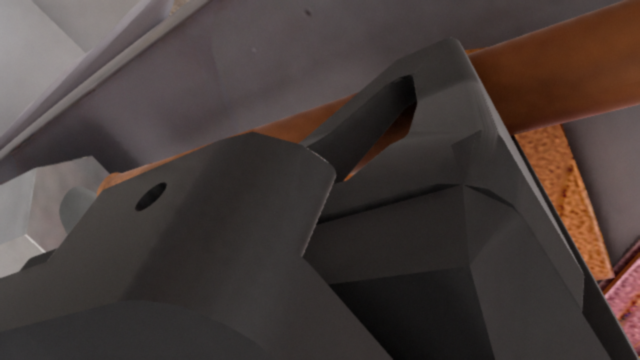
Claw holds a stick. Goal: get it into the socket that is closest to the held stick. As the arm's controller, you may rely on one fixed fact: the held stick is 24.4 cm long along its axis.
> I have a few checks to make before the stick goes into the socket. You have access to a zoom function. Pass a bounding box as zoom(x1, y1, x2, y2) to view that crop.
zoom(20, 130, 180, 290)
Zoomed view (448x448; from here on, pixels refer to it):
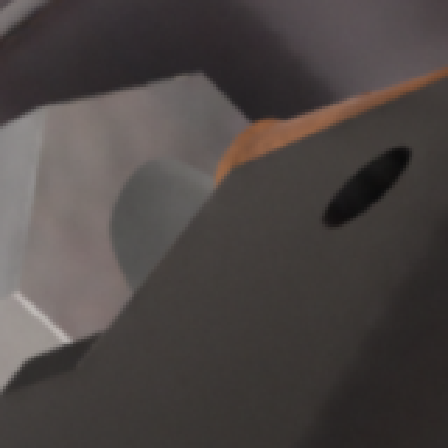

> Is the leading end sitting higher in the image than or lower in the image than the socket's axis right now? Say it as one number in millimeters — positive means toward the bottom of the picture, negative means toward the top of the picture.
0.3

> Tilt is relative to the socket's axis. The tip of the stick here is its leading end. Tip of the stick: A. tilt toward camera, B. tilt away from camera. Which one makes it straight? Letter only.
A

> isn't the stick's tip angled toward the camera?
no

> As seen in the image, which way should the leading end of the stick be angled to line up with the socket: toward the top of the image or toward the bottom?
bottom

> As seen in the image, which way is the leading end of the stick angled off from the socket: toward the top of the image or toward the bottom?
top

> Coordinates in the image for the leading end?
[280, 205]

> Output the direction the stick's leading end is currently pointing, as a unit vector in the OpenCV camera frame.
[-0.73, 0.18, 0.66]

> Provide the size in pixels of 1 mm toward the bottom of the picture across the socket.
8.2

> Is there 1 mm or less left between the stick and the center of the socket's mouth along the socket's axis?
No

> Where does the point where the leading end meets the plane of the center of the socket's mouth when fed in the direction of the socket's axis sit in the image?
[185, 242]
